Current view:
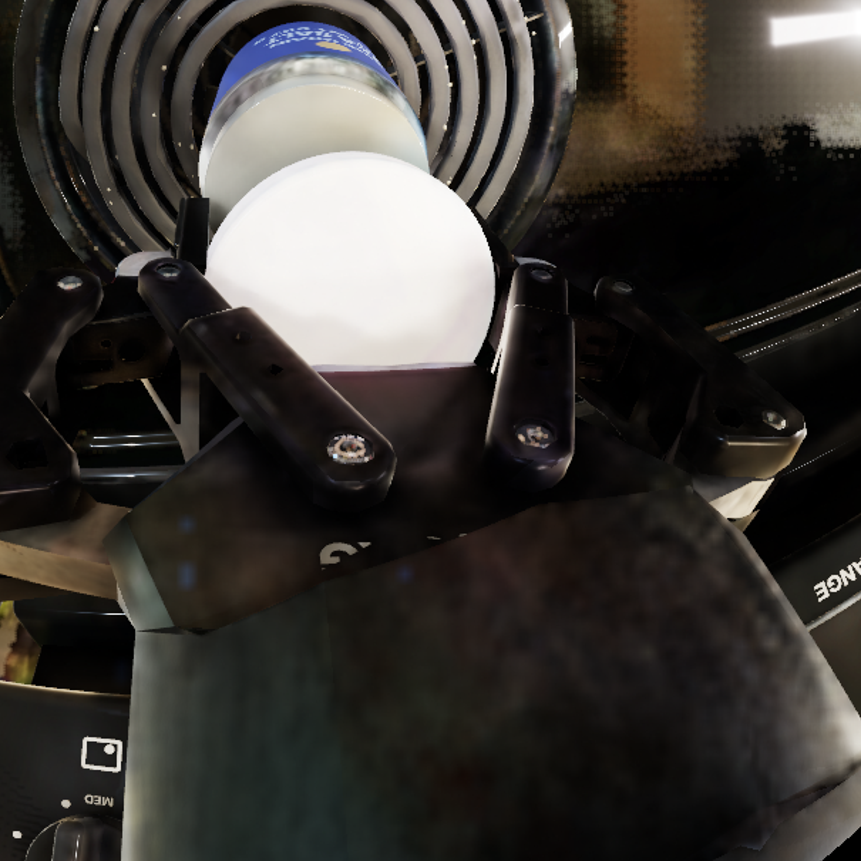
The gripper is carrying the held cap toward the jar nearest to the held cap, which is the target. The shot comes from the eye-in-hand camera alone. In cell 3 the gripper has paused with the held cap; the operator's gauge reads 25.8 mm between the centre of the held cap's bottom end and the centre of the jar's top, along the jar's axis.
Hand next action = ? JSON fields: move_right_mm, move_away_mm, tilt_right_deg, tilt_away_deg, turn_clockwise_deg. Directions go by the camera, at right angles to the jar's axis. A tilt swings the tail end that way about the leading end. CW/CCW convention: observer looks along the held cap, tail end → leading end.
{"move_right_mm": -1.4, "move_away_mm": -14.3, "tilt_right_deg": -8, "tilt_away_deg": 12, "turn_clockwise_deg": 0}
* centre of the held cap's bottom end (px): [344, 295]
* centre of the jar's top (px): [318, 196]
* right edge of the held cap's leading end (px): [478, 258]
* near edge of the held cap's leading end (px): [311, 154]
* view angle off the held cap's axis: 22 deg
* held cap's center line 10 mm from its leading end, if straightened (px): [349, 319]
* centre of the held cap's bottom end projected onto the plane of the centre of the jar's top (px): [333, 243]
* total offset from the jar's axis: 14.4 mm
